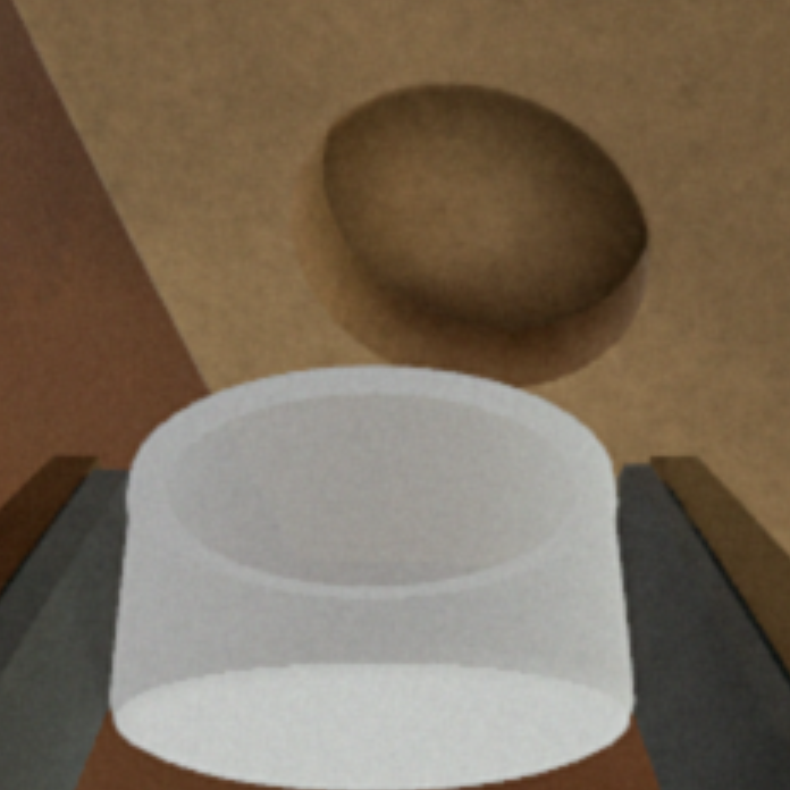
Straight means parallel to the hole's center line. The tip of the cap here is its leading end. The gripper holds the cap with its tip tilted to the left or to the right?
The tip is tilted to the left.
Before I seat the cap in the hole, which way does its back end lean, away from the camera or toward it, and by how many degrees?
Away from the camera, by 8.8 degrees.
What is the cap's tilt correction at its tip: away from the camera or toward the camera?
The tip needs 8.8° away from the camera.
